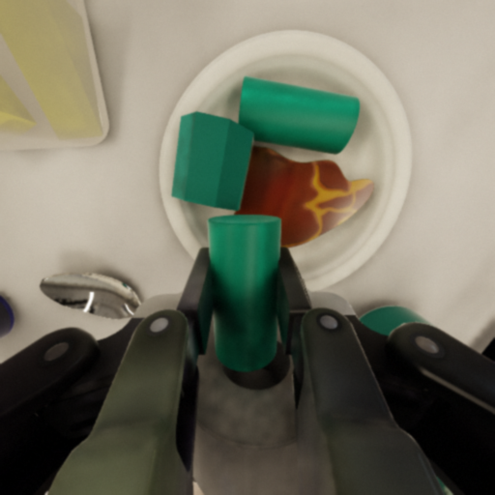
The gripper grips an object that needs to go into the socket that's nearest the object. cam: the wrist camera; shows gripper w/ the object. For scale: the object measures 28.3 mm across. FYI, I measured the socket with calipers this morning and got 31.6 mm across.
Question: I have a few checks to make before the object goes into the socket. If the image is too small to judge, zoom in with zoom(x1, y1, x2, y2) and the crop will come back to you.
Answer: zoom(140, 220, 380, 460)
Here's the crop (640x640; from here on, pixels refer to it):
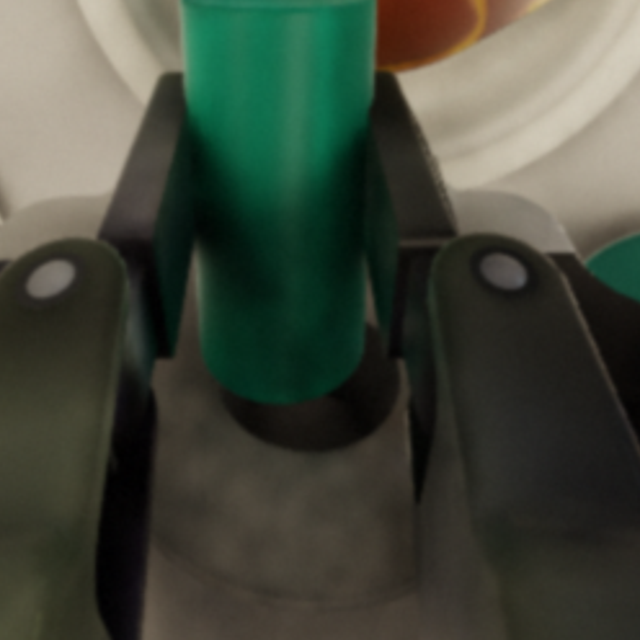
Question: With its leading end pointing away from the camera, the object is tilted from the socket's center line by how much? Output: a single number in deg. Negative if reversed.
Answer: 0
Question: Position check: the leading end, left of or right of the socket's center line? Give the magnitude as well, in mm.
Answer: 4.4 mm left
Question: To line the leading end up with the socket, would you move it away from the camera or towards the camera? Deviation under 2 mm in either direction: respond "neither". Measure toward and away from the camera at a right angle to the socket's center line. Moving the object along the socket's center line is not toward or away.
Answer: neither
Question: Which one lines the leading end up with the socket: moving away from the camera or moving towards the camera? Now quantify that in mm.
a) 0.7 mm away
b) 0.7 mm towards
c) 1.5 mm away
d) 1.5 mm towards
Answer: d
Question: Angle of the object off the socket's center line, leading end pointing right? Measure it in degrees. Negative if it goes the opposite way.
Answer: 0
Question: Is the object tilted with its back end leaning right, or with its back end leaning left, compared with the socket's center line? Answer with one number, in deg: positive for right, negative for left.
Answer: 0
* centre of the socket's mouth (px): (307, 365)
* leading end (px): (282, 335)
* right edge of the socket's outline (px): (398, 366)
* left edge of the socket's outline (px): (217, 364)
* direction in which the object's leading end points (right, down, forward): [0.01, 0.96, 0.27]
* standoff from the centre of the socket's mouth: 4.7 mm
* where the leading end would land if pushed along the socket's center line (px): (282, 358)
